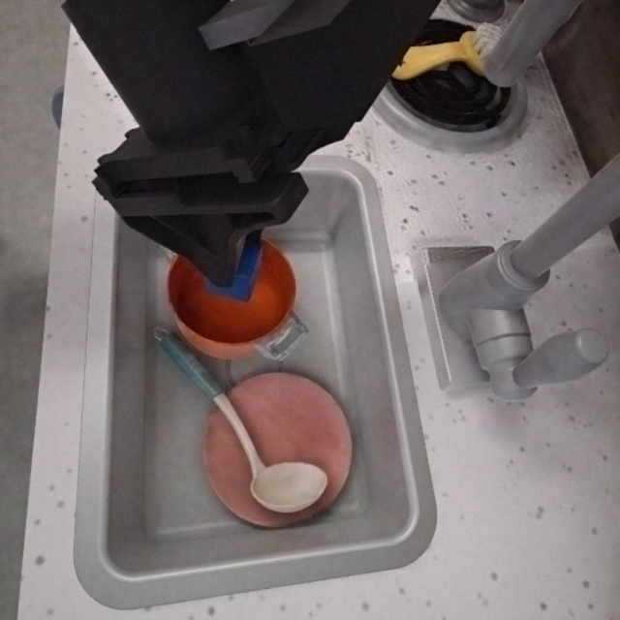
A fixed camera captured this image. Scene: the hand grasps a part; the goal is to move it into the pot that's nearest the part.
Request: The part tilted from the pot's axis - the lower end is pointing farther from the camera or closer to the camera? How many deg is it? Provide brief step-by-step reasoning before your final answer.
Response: If it were straight, the part would be seen about 25° from end-on
It's seen about 34° from end-on
Its top leans 34 - 25 = 9° farther from the camera, so its lower end points closer to the camera
=> 9° closer
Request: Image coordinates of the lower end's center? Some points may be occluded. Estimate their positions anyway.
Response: (233, 280)
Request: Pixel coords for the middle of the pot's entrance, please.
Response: (232, 284)
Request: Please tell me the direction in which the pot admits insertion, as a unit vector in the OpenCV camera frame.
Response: [-0.16, 0.37, 0.91]
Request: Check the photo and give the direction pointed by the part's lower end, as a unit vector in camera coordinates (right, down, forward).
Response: [-0.13, 0.51, 0.85]
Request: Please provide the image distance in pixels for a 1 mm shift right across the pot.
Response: 1.5
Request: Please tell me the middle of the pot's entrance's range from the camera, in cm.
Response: 32.9 cm
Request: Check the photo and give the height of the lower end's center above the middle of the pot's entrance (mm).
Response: 8.8
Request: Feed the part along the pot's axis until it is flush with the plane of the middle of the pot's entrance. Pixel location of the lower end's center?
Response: (233, 286)
